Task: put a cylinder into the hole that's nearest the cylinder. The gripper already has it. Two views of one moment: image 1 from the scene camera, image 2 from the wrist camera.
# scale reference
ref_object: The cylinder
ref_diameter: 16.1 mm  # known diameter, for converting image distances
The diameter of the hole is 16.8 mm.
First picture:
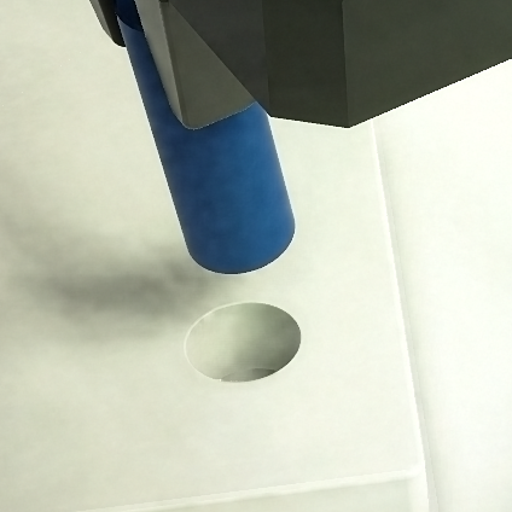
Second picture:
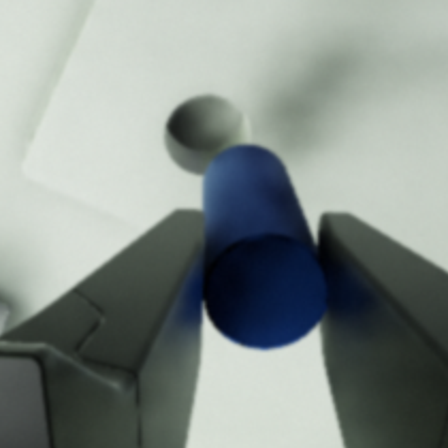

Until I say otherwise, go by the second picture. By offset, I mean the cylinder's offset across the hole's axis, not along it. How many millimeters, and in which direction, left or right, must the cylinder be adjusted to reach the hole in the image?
5.0 mm, left
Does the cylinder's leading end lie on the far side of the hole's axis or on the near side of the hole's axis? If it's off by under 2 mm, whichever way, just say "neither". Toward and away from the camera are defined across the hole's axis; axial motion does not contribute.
far side
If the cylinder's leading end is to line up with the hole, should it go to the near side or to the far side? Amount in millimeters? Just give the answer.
6.2 mm to the near side
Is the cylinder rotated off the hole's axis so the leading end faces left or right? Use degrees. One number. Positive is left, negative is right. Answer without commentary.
-1
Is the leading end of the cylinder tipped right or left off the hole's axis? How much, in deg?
1 deg right
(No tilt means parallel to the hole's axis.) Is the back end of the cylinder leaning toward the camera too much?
Yes
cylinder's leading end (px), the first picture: x=241, y=234
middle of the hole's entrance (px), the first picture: x=243, y=340
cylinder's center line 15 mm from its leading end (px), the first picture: x=221, y=164
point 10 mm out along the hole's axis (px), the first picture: x=235, y=290
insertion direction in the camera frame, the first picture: [0.06, 0.76, 0.64]
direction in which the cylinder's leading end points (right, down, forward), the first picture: [0.14, 0.68, 0.72]
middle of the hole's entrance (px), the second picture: x=207, y=136
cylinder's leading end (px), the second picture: x=245, y=186
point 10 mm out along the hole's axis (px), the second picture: x=210, y=154
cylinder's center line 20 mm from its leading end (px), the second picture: x=252, y=221
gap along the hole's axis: 13.7 mm
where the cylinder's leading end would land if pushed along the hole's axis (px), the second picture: x=238, y=158
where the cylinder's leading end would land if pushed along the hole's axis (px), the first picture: x=251, y=303
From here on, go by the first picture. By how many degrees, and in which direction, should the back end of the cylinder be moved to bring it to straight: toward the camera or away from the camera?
6°, away from the camera
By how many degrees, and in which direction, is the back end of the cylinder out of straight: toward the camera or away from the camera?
6°, toward the camera
